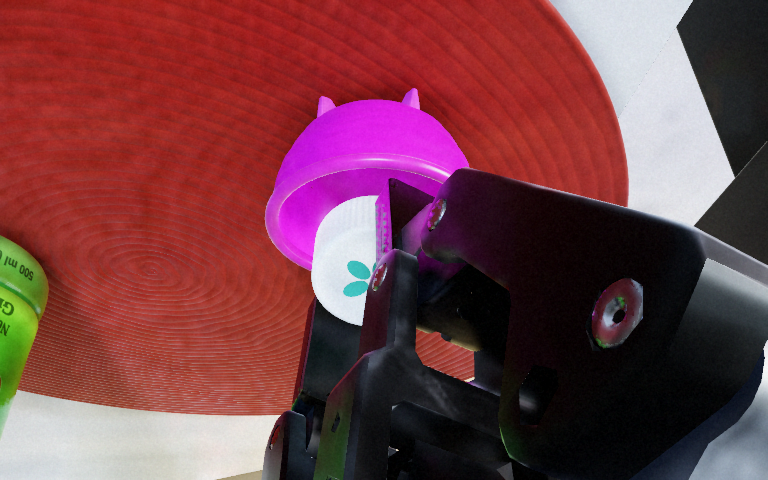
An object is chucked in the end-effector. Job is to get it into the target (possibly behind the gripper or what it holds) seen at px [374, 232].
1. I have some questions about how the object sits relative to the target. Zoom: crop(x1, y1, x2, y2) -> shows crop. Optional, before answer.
crop(130, 0, 570, 440)
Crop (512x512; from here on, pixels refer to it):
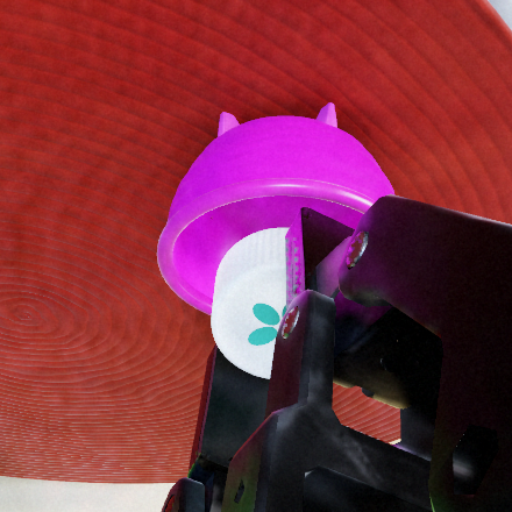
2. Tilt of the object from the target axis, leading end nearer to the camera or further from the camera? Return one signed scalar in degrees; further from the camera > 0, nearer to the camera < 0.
24
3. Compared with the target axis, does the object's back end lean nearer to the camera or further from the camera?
nearer
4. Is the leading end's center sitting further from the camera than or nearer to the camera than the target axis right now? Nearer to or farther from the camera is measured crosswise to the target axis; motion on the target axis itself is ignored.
nearer
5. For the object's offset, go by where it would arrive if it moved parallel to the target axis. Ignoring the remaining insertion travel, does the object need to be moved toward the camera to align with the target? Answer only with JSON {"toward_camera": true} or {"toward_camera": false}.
{"toward_camera": false}
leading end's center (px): (282, 284)
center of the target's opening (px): (285, 270)
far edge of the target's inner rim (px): (284, 326)
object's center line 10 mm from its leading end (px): (282, 310)
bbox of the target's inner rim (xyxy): [169, 198, 400, 326]
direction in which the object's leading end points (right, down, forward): [-0.02, -0.54, 0.84]
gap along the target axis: 8.0 mm
